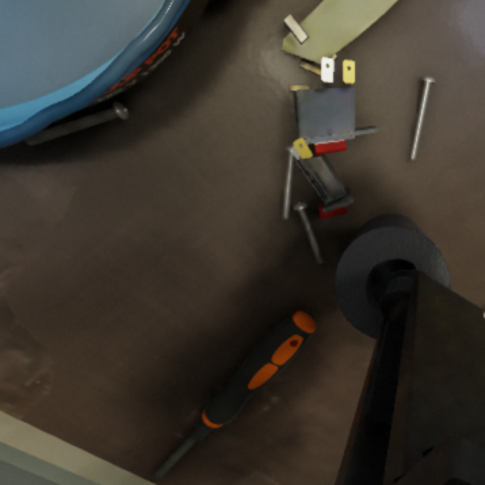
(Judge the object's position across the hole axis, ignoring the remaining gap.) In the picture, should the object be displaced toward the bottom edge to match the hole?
No
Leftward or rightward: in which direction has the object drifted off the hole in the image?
Rightward
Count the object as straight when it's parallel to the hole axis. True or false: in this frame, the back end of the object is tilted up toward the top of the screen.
False
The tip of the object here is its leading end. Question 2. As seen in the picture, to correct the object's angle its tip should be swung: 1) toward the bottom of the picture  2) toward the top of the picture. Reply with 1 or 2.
1
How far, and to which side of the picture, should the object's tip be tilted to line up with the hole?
5° to the left
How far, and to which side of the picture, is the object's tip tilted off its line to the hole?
5° to the right
